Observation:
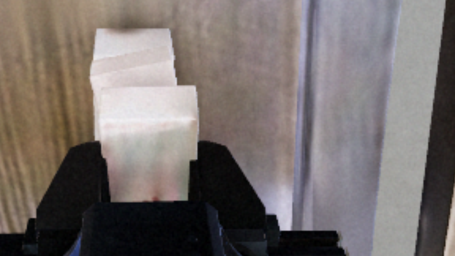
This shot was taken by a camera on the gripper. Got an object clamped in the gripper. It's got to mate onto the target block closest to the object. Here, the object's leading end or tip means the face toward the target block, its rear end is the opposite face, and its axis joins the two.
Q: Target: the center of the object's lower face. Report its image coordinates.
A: (149, 152)

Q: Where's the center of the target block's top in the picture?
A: (146, 142)

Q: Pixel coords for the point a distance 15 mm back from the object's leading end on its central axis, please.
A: (150, 187)

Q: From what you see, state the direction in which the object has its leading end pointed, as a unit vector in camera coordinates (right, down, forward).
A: [0.05, -0.68, 0.73]

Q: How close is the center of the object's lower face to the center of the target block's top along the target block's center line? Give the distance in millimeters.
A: 14.5 mm

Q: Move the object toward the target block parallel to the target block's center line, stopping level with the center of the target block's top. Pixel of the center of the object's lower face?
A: (148, 131)

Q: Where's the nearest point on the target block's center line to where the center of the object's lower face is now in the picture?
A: (148, 163)

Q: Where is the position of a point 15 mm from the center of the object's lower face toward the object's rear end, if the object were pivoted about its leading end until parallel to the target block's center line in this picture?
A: (151, 177)

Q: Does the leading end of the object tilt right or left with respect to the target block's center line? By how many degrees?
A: Right, 2°

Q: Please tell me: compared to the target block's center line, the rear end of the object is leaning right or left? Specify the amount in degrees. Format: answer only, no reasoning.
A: Left, 2°

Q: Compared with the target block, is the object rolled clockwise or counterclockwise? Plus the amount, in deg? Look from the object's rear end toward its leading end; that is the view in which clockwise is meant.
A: Clockwise, 10°

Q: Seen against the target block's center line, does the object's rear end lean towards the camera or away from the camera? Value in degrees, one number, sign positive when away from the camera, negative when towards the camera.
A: 16

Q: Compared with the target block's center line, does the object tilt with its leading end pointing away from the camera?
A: No

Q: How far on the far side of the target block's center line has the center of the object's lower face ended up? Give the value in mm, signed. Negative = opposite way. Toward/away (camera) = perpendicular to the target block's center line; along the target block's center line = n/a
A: -4.4

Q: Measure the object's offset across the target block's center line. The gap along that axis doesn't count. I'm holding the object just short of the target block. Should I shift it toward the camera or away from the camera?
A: I should shift it away from the camera.

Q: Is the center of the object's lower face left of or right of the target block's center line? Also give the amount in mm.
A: Right, 0.7 mm
